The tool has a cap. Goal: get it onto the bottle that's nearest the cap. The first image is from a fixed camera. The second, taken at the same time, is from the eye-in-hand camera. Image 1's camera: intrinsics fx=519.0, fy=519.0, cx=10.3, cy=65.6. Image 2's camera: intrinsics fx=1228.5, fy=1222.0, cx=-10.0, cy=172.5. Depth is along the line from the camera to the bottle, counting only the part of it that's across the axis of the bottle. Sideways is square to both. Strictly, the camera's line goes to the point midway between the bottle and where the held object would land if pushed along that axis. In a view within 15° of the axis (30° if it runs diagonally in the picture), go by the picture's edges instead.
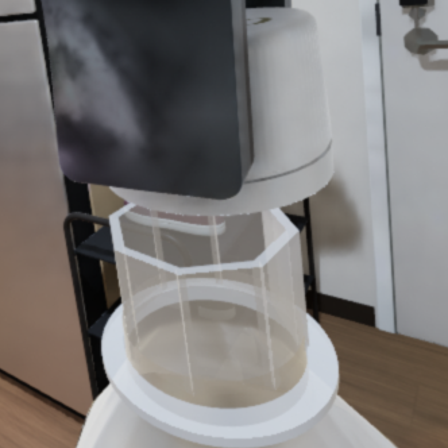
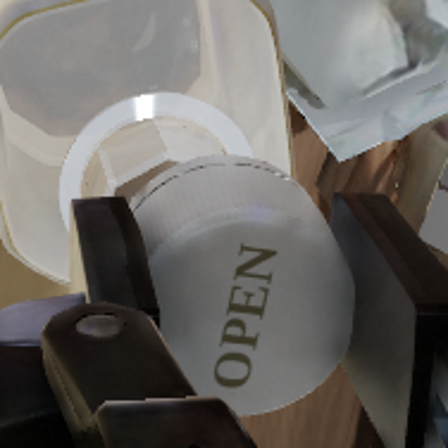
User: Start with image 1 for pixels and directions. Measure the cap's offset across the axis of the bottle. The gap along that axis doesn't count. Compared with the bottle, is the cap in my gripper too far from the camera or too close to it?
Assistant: It's too far from the camera.
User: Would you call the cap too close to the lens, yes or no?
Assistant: No
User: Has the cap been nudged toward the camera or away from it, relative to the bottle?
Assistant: Away from it
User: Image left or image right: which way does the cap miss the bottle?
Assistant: Image right
